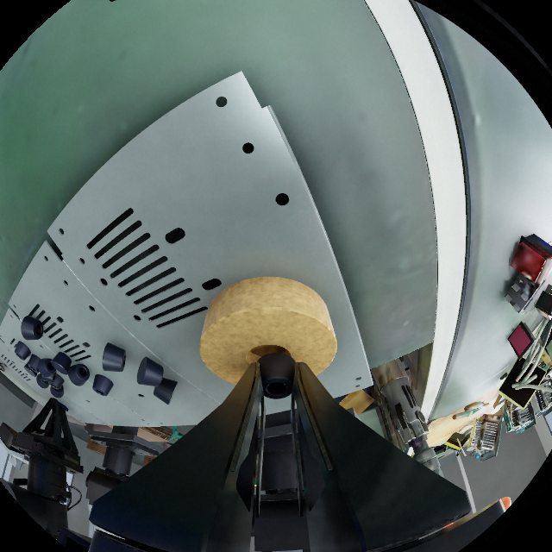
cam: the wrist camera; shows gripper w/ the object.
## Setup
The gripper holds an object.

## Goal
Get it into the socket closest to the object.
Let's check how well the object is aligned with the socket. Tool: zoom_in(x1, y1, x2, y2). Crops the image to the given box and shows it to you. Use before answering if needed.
zoom_in(220, 320, 320, 420)
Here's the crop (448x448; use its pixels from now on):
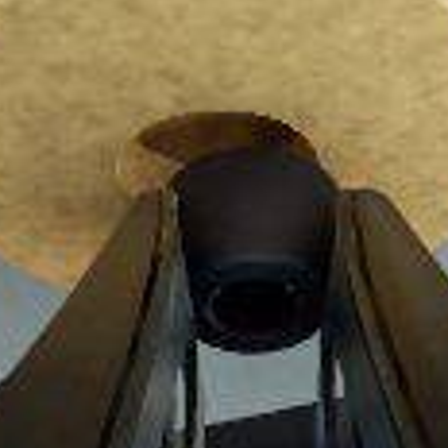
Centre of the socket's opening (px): [217, 171]
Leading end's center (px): [250, 212]
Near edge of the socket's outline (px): [214, 110]
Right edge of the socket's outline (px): [319, 166]
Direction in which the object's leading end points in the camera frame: [-0.03, -0.38, 0.92]
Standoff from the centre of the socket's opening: 3.1 mm
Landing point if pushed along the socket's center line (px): [249, 187]

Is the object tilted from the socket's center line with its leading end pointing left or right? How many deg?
1° right

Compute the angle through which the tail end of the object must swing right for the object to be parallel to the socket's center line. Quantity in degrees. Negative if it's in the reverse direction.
1

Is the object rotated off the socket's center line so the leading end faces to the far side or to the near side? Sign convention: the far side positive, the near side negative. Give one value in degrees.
13

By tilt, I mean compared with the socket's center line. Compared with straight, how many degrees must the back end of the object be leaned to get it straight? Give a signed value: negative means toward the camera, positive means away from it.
+13°

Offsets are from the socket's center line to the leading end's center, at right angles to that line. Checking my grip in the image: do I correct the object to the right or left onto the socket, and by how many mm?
Left, 3.0 mm

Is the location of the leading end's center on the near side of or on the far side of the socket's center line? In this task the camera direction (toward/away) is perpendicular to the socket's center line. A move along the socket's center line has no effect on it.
Far side

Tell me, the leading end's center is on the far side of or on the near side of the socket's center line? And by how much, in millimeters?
3.0 mm to the far side
